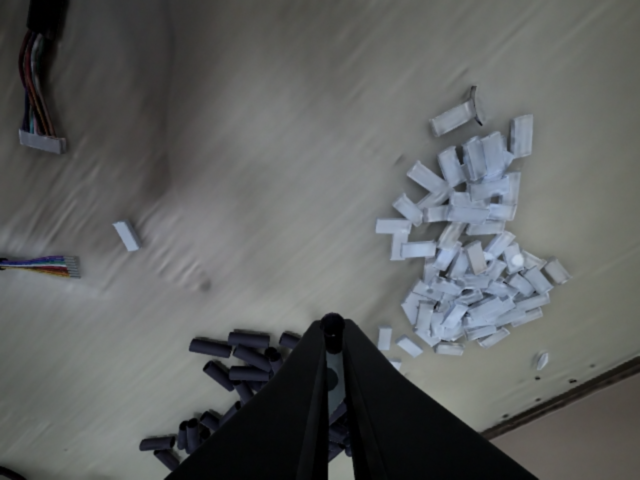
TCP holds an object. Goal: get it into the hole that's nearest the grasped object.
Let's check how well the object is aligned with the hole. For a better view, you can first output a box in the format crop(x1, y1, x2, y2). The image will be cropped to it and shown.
crop(250, 290, 390, 430)
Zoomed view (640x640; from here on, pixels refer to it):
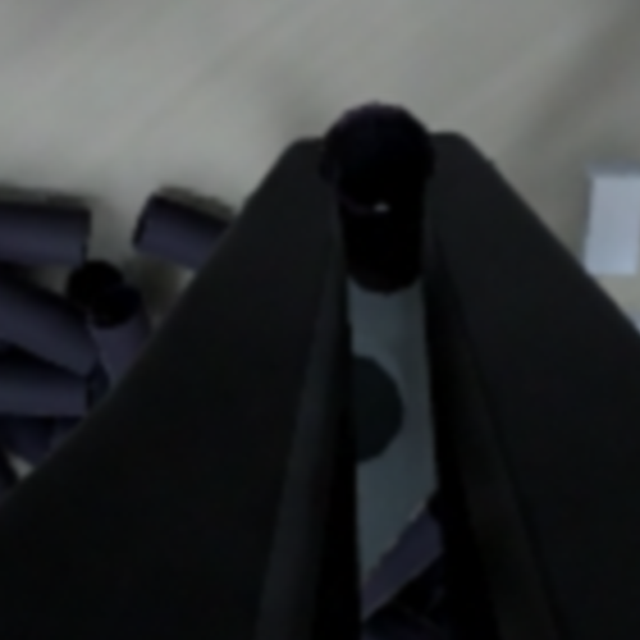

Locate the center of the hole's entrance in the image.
(345, 397)

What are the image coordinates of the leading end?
(383, 245)

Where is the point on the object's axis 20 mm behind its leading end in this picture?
(378, 160)

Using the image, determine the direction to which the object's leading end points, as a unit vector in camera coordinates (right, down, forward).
[0.06, 0.55, 0.83]

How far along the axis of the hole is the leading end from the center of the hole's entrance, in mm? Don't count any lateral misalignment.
Hard to tell from nearly end-on: about 3 to 14 mm. A side view would settle it.

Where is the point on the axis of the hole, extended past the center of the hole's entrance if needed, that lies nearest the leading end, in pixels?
(342, 382)

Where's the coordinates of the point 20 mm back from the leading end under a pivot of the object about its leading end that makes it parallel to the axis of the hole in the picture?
(383, 167)

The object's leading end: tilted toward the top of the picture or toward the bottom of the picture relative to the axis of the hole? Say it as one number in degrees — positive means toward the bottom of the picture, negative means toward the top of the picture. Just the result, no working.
1

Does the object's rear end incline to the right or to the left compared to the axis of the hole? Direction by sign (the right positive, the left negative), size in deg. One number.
-1

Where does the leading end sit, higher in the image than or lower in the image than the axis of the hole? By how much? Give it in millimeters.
higher, 8 mm
